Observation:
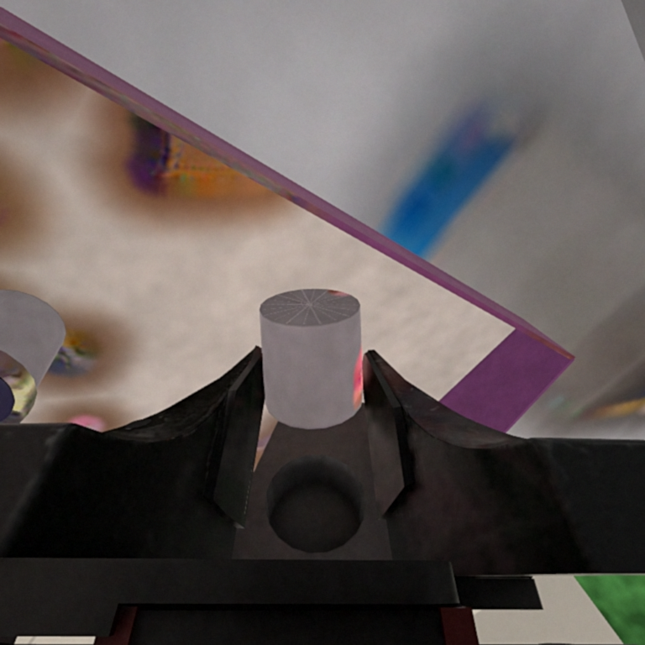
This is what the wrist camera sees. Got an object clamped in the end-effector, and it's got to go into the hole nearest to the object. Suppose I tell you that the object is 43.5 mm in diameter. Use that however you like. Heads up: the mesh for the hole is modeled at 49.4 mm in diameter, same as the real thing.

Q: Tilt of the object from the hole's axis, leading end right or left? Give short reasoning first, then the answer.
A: Leading end at (314, 395)
30 mm back along its center line: (311, 335)
If it were straight, that would be at (315, 341)
The difference has a component of 4.1 px left
At about 2.44 px/mm, that's 4.1 / 2.44 = 1.7 mm
Its tail end leans asin(1.7 / 30) = 3° that way, so its leading end points right
Answer: Right
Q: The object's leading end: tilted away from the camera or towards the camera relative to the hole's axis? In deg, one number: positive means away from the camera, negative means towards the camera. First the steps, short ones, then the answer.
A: If it were straight, the object would be seen about 45° from end-on
It's seen about 54° from end-on
Its tail end leans 54 - 45 = 9° away from the camera, so its leading end points towards the camera
Answer: -9
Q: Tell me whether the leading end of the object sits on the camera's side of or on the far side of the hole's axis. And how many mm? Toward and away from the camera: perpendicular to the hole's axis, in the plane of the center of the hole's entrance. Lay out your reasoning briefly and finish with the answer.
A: Leading end at (314, 395), hole at (315, 497)
Gap along the axis ≈ 54.2 mm
Pushed straight in, it lands at (312, 468)
Its miss has a component of 28.9 px away from the camera
Scale that way ≈ 1.81 px/mm
Offset = 28.9 / 1.81 = 16.0 mm
Answer: Far side, 16.0 mm
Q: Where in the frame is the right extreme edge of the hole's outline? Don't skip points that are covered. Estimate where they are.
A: (365, 498)
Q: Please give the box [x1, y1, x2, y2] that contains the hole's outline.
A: [265, 454, 366, 553]
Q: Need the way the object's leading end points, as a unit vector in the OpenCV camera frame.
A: [0.03, 0.91, 0.41]
